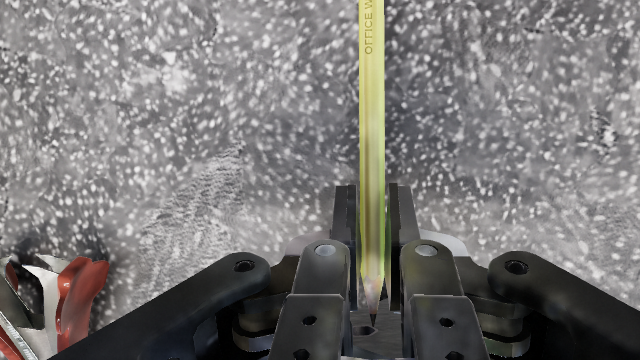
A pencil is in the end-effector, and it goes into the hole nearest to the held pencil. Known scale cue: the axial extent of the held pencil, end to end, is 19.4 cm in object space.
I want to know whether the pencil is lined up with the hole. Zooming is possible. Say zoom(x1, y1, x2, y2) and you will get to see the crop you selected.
zoom(330, 230, 460, 360)
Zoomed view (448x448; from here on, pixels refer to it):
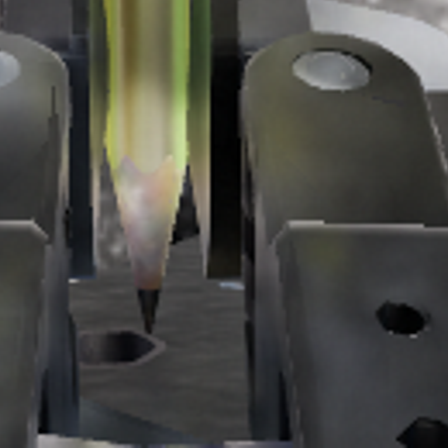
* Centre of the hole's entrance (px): x=108, y=347
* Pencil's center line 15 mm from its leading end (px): x=147, y=174
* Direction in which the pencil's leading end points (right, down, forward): [0.01, 1.00, 0.07]

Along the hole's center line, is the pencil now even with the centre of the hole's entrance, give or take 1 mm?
Yes
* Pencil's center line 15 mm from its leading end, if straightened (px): x=138, y=174
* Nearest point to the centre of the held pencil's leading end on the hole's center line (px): x=108, y=347
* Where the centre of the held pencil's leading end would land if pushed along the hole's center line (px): x=148, y=333

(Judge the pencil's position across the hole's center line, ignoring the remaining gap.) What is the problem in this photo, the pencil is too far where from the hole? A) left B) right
B

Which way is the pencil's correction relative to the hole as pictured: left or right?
Left

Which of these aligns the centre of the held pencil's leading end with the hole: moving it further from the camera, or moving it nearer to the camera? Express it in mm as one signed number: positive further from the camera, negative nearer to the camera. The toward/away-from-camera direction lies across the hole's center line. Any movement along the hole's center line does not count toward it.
-3

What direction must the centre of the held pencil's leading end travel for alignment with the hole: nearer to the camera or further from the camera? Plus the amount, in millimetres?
3 mm nearer
